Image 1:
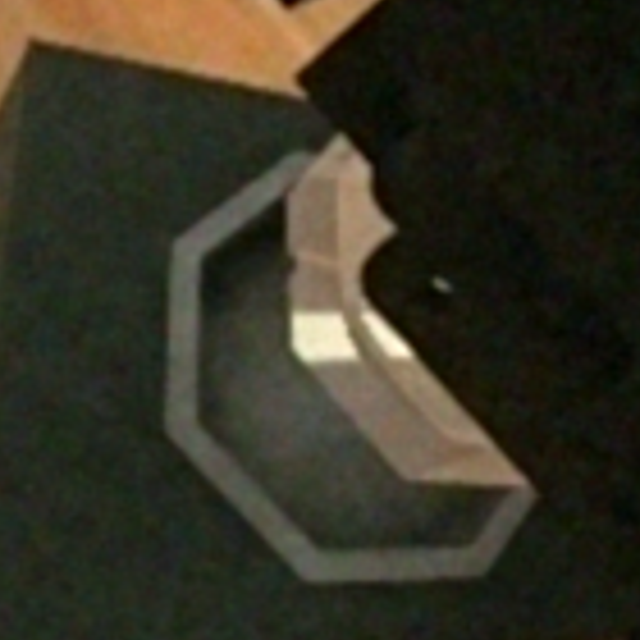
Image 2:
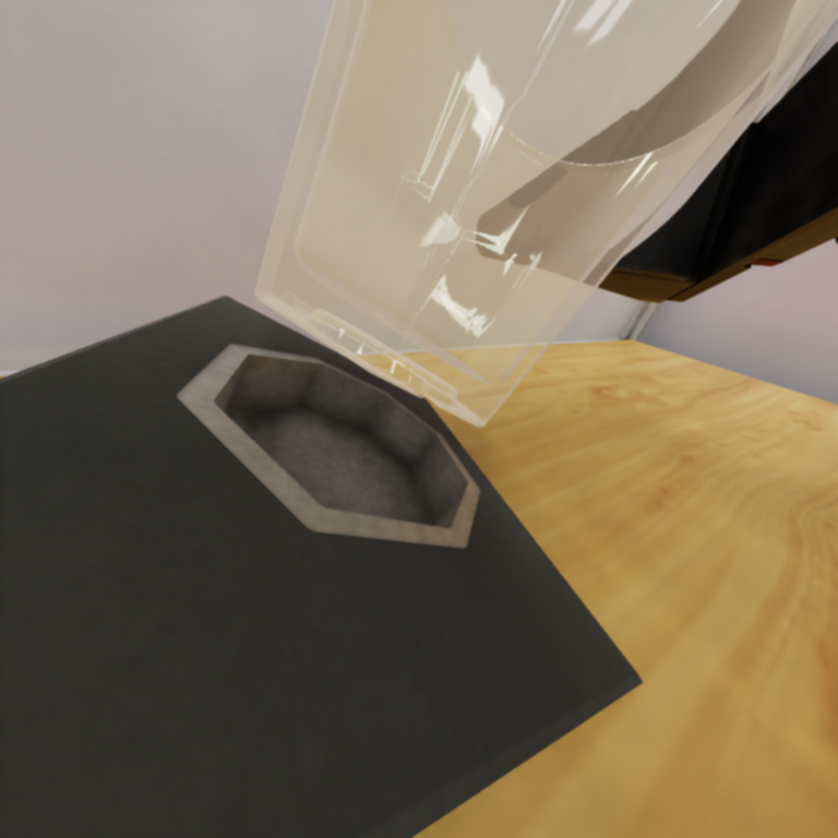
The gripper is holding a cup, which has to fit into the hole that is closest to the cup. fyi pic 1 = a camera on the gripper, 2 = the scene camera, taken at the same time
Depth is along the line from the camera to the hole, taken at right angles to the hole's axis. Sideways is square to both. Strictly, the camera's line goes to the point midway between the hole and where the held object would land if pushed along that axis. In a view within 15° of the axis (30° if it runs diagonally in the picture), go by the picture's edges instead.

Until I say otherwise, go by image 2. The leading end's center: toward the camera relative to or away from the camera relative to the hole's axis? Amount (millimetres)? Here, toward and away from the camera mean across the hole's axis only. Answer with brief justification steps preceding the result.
Image 2: leading end at [386, 363], hole at [368, 424]
Image 1: leading end at [451, 299], hole at [384, 352]
Let g be the gap along the axis, d the offset away from image 2's camera, and s the offset to the right in image 2
s ≈ -4.5 mm
In image 2 it looks 17.0 mm out along the axis: 0.92 g + 0.4 d + 0.01 s = 17.0
In image 1 it looks -0.2 mm across the axis (down is positive): 0.86 d + 0.51 s = -0.2
Solving: g = 17.5 mm, d = 2.4 mm
So: 2.4 mm away
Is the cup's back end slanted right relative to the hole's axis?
No
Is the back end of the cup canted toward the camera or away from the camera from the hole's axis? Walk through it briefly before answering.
If it were straight, the cup would be seen about 80° from end-on
It's seen about 86° from end-on
Its back end leans 86 - 80 = 6° away from the camera, so its leading end points toward the camera
So: Away
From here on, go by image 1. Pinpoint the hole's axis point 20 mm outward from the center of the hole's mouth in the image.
[440, 309]
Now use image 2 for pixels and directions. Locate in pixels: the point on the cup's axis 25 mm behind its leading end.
[433, 277]
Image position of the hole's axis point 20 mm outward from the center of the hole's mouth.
[404, 366]
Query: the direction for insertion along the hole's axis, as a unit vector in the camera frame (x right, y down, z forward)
[-0.55, 0.79, 0.28]
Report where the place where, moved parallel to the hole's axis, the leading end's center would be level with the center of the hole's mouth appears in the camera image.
[356, 413]
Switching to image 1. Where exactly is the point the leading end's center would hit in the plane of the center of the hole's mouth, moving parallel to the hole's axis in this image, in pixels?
[402, 336]
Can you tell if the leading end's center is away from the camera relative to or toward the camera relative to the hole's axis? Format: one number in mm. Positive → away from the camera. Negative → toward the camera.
5.1
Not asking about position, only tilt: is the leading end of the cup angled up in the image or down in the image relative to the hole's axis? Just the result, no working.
Up
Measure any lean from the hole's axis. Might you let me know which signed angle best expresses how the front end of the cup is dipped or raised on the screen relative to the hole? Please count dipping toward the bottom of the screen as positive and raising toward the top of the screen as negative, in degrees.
-3°
